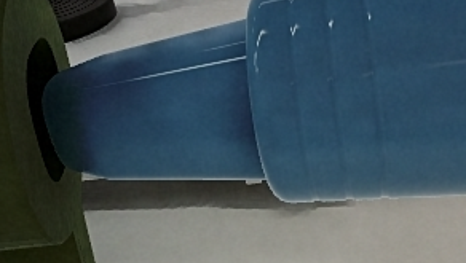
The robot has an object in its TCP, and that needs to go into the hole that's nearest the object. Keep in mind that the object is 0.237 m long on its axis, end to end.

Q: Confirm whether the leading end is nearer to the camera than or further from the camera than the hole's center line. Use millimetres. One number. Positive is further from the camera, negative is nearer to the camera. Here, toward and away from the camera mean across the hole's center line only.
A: 1
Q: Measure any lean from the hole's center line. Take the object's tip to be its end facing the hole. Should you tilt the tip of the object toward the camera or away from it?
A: toward
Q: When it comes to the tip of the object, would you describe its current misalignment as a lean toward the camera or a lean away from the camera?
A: Away
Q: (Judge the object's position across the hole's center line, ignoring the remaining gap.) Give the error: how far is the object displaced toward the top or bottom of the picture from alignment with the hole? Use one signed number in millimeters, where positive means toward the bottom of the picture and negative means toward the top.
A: +2 mm
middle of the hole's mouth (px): (50, 108)
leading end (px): (65, 120)
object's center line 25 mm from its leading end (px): (202, 104)
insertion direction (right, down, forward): [-0.98, 0.13, 0.12]
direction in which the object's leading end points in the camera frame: [-0.92, 0.11, 0.38]
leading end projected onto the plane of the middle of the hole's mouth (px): (53, 122)
